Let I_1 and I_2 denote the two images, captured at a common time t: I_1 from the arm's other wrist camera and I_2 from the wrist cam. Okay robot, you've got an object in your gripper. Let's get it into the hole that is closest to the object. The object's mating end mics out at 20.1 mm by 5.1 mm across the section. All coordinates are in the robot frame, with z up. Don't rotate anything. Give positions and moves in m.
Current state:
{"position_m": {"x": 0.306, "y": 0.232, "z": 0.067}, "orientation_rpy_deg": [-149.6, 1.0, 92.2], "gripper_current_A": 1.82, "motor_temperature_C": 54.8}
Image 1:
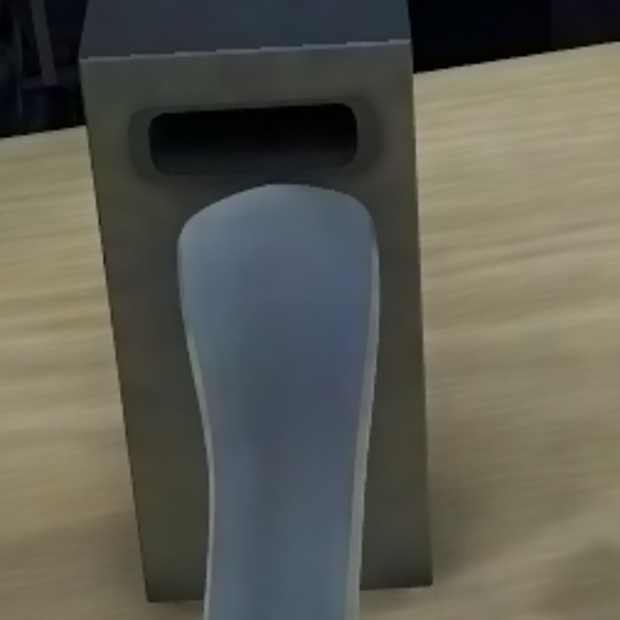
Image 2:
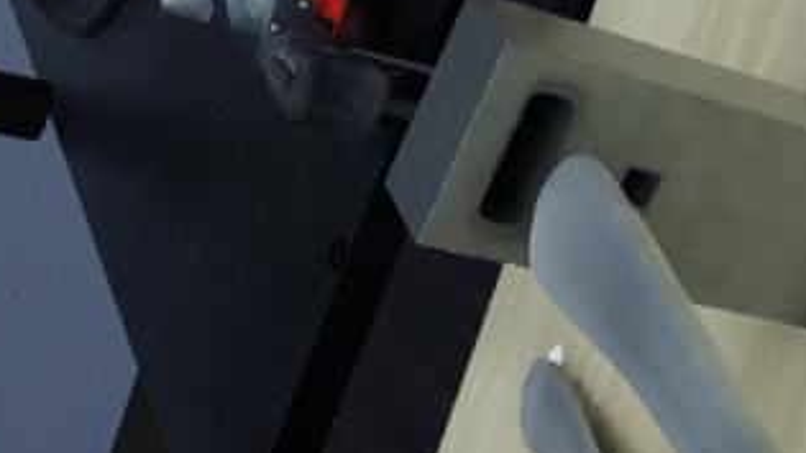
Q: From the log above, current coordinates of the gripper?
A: {"x": 0.306, "y": 0.232, "z": 0.067}
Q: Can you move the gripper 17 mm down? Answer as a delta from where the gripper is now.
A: {"x": 0.000, "y": 0.000, "z": -0.017}
